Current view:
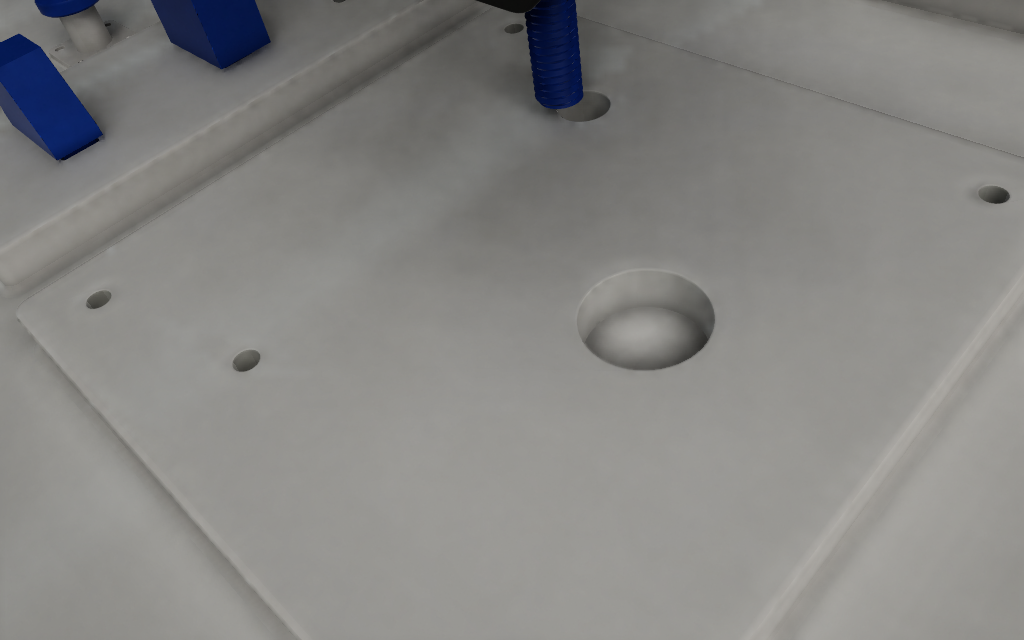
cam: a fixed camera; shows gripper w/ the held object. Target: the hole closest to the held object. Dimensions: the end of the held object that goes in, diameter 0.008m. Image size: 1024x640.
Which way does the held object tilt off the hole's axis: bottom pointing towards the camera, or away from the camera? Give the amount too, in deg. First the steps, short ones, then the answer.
If it were straight, the held object would be seen about 58° from end-on
It's seen about 58° from end-on
Its tail end leans 58 - 58 = 0°
Answer: 0 degrees

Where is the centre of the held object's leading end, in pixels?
(559, 96)

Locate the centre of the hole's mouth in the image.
(583, 105)

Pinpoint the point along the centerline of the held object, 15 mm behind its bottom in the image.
(550, 11)

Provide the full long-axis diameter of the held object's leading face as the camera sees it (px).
48 px

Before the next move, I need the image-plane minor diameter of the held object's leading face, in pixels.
26 px

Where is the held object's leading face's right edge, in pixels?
(583, 93)

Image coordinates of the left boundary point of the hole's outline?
(556, 108)

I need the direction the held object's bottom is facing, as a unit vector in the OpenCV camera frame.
[0.13, 0.68, 0.72]

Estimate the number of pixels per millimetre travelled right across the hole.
6.0

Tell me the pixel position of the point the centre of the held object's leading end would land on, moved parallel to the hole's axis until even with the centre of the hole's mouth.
(560, 107)

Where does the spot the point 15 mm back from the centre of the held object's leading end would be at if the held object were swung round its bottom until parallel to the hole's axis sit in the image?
(549, 11)

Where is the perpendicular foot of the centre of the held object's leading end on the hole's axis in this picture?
(582, 93)

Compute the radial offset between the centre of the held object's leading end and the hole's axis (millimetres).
3.9 mm
